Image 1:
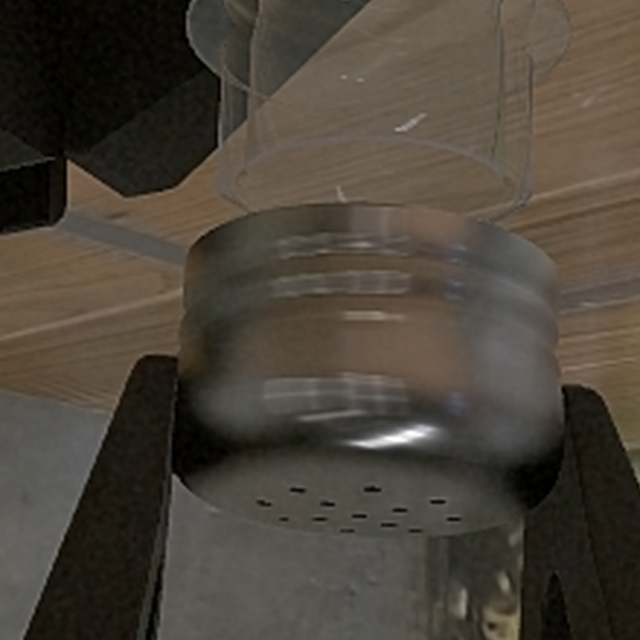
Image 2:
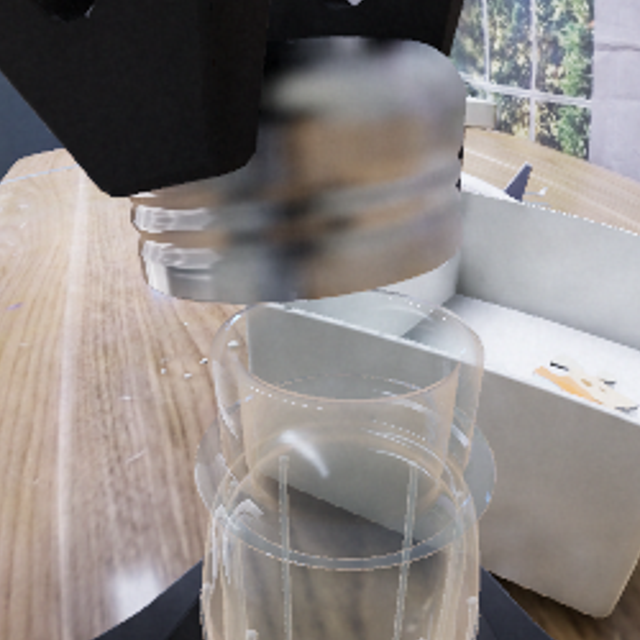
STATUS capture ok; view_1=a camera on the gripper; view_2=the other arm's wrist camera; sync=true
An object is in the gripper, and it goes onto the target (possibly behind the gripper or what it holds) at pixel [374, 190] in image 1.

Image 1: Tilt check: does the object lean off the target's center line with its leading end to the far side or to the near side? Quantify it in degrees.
far side, 4.8 degrees

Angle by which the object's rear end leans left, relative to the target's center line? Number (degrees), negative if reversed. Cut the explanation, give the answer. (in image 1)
1.4

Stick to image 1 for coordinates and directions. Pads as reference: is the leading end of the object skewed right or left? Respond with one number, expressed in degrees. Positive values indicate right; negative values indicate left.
0.4

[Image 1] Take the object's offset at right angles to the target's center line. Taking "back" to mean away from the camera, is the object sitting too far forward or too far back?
too far forward

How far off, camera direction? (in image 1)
5.5 mm too close to the camera.
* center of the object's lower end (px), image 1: (372, 278)
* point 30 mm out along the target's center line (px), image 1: (365, 508)
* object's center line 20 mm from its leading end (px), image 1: (360, 500)
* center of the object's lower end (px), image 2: (301, 241)
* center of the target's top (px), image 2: (348, 338)
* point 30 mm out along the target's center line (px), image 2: (352, 57)
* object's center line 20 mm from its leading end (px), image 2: (279, 54)
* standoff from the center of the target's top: 10.4 mm
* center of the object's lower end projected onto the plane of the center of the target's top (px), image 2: (303, 329)
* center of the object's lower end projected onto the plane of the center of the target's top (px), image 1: (375, 169)
